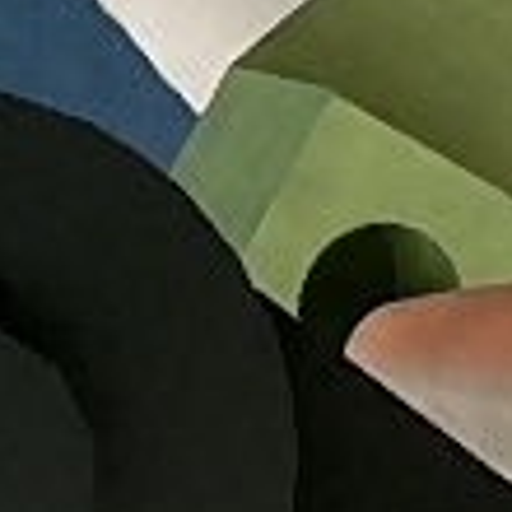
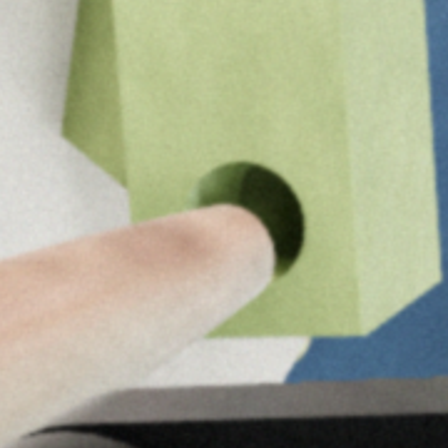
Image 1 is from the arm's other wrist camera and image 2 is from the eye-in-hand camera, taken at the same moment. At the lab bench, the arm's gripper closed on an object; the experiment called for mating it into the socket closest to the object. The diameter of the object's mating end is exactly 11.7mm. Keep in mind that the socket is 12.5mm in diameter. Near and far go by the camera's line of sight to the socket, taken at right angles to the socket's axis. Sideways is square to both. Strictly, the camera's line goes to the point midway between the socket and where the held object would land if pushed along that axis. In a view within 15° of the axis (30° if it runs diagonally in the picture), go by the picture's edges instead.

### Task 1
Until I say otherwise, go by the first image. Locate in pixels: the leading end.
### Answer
[400, 368]

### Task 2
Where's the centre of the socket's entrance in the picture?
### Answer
[381, 308]

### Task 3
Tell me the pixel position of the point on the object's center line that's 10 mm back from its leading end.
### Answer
[447, 374]

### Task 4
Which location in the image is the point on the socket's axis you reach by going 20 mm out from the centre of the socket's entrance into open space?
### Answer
[465, 348]

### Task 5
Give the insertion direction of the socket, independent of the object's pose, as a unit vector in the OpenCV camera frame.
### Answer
[-0.31, -0.06, 0.95]

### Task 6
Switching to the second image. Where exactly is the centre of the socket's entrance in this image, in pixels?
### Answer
[243, 225]

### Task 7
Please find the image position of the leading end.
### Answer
[235, 251]

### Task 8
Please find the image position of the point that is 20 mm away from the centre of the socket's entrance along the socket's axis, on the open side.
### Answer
[173, 258]

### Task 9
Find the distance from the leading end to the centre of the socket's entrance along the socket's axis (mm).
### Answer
12.2

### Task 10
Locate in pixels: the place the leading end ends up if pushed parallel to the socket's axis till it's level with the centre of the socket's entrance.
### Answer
[275, 231]

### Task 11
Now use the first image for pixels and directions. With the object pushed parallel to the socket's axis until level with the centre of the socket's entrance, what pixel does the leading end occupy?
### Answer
[352, 342]

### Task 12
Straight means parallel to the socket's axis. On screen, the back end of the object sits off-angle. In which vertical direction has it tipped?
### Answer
Up

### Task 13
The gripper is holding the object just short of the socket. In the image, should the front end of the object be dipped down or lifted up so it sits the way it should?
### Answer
up

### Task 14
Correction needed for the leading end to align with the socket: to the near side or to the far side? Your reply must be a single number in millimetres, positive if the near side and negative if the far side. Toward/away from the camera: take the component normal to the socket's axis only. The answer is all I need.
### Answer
-0.8

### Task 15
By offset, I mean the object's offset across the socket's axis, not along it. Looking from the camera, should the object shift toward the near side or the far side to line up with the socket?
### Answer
Far side

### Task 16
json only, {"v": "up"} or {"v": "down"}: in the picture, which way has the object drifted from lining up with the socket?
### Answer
{"v": "down"}

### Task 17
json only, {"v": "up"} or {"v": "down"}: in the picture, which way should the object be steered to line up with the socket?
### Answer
{"v": "up"}
